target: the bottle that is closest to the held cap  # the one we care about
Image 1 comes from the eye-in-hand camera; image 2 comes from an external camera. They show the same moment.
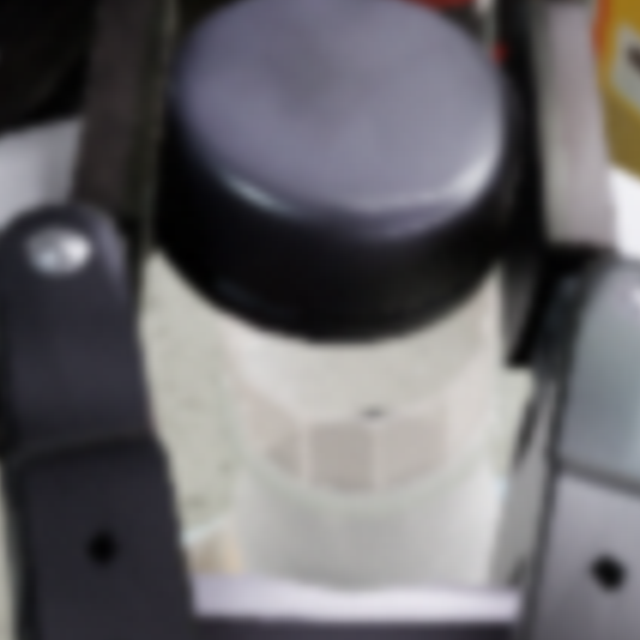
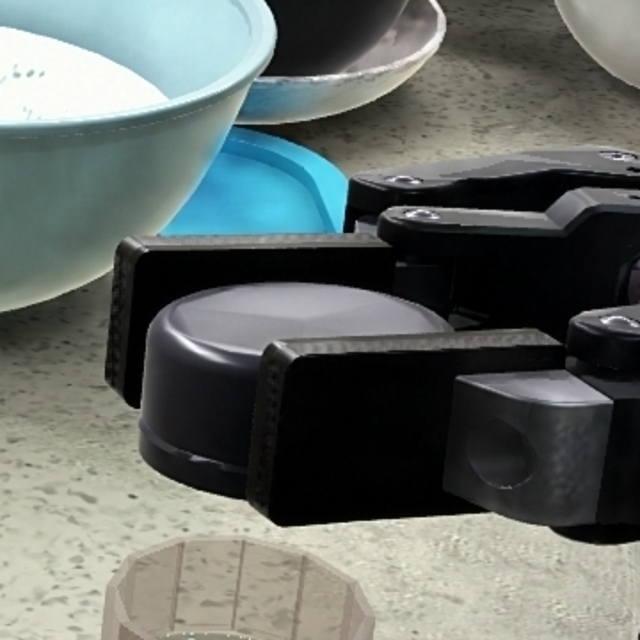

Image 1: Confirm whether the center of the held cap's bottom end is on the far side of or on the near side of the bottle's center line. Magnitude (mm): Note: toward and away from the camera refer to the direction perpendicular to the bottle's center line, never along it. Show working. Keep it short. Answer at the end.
Image 1: lower end at [327, 203], bottle at [360, 308]
Image 2: lower end at [298, 452], bottle at [240, 601]
Let g be the gap along the axis, d the offset away from image 1's camera, and s the offset to the right in image 1
s ≈ -3.5 mm
In image 1 it looks 12.0 mm out along the axis: 0.62 g + 0.79 d + 0.01 s = 12.0
In image 2 it looks 19.8 mm out along the axis: 0.86 g - 0.24 d + 0.45 s = 19.8
Solving: g = 23.9 mm, d = -3.5 mm
Answer: Near side, 3.5 mm

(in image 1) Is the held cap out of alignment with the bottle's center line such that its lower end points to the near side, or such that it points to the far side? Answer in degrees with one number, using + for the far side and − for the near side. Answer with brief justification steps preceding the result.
If it were straight, the held cap would be seen about 42° from end-on
It's seen about 43° from end-on
Its rear end leans 43 - 42 = 1° to the far side, so its lower end points to the near side
Answer: -1

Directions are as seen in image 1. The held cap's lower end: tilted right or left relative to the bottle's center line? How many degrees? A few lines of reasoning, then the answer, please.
Lower end at [327, 203]
10 mm back along its center line: [339, 141]
If it were straight, that would be at [324, 142]
The difference has a component of 14.6 px right
At about 9.11 px/mm, that's 14.6 / 9.11 = 1.6 mm
Its rear end leans asin(1.6 / 10) = 9° that way, so its lower end points left
Answer: Left, 9 degrees
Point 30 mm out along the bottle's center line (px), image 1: [356, 142]
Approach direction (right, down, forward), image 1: [-0.02, 0.73, 0.68]
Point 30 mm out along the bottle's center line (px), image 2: [267, 400]
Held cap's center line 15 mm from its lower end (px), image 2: [302, 340]
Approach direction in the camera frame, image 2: [-0.09, 0.89, 0.44]
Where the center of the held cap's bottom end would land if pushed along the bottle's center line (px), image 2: [276, 612]
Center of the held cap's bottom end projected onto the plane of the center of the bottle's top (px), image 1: [333, 331]

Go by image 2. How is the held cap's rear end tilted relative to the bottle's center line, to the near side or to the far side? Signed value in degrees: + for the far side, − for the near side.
8

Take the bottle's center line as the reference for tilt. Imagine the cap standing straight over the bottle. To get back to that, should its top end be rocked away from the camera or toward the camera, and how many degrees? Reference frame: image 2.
Toward the camera, 8 degrees.
